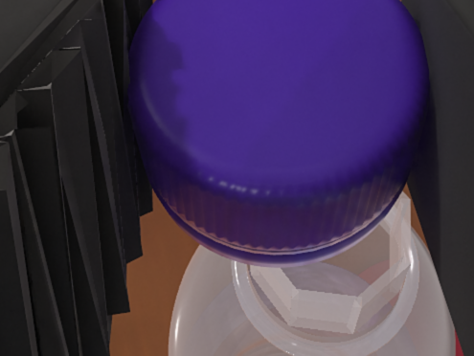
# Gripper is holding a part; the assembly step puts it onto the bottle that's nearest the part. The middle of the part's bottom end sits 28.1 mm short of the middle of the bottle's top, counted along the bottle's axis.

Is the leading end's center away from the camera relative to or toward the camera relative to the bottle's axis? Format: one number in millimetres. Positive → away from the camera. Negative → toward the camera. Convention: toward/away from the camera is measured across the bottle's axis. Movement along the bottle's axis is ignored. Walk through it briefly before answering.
Leading end at (277, 136), bottle at (332, 220)
Gap along the axis ≈ 28.1 mm
Pushed straight on, it lands at (274, 234)
Its miss has a component of 22.4 px toward the camera
Scale that way ≈ 6.68 px/mm
Offset = 22.4 / 6.68 = 3.4 mm
Final answer: -3.4

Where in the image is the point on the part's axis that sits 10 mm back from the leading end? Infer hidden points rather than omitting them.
(277, 87)

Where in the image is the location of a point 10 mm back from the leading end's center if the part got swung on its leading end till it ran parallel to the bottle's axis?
(279, 88)

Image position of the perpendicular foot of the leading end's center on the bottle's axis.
(350, 120)
